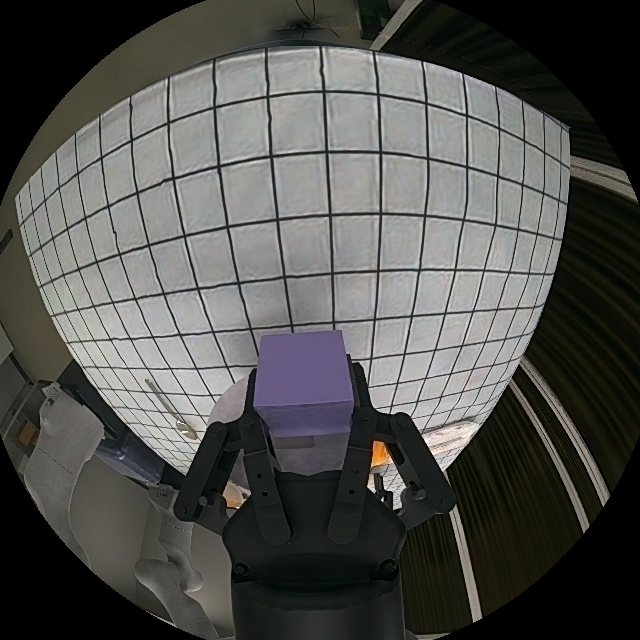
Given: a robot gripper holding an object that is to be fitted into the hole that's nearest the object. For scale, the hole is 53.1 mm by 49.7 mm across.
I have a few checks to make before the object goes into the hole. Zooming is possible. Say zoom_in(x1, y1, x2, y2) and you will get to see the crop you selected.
zoom_in(210, 310, 450, 550)
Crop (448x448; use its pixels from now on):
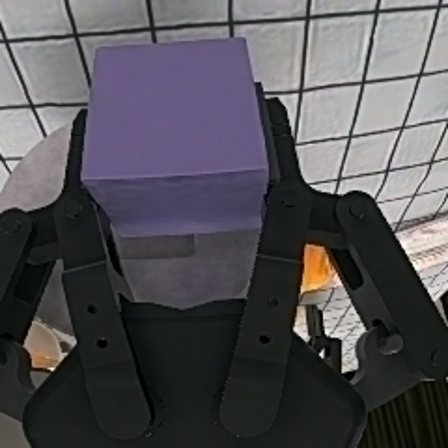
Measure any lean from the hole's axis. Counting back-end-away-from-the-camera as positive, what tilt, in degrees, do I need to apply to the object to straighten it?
10 degrees
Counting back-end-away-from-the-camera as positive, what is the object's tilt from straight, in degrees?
-10 degrees
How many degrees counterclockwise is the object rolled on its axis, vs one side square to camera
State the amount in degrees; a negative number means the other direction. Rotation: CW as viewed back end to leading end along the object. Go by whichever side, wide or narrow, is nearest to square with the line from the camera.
-7
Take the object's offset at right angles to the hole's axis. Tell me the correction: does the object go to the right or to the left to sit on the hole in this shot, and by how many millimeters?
To the left, 26.1 millimeters
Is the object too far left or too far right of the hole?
right
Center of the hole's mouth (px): (125, 204)
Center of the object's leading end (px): (188, 176)
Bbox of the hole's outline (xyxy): [53, 153, 195, 259]
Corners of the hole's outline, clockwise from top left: (71, 159), (189, 153), (195, 256), (53, 259)
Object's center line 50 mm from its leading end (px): (174, 99)
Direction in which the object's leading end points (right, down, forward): [0.05, 0.73, 0.69]
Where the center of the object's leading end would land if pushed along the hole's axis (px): (191, 195)
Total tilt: 10°
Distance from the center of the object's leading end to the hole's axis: 26.4 mm
